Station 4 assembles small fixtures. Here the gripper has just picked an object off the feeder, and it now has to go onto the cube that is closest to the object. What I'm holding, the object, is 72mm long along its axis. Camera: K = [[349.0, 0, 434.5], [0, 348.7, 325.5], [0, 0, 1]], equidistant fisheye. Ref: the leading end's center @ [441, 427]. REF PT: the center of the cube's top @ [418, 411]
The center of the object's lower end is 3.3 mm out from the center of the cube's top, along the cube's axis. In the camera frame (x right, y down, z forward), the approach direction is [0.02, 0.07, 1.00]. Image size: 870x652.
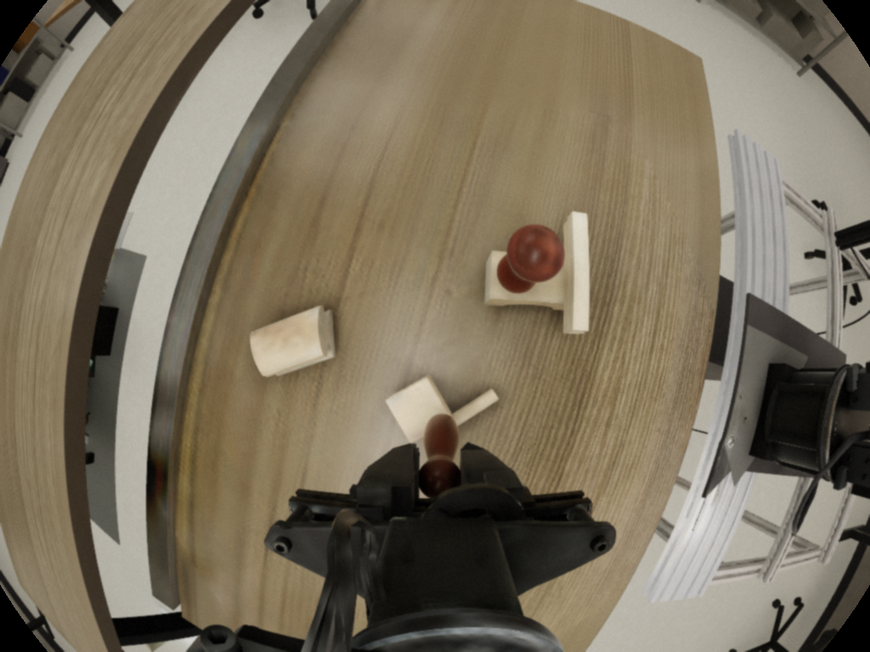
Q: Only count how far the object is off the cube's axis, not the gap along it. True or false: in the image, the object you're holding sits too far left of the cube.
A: False
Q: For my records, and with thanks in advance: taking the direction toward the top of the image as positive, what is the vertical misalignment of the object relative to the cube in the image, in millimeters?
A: -8.7 mm
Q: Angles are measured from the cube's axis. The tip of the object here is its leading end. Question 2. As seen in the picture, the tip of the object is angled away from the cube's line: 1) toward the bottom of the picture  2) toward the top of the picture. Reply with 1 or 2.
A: 2
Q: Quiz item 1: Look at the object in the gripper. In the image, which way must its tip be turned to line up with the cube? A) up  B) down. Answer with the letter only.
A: B
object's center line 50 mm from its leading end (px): [440, 465]
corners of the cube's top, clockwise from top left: [384, 401], [427, 377], [452, 421], [410, 444]
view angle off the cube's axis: 11°
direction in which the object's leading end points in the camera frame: [0.03, -0.06, 1.00]
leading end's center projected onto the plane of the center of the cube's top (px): [441, 426]
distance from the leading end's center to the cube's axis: 16.1 mm
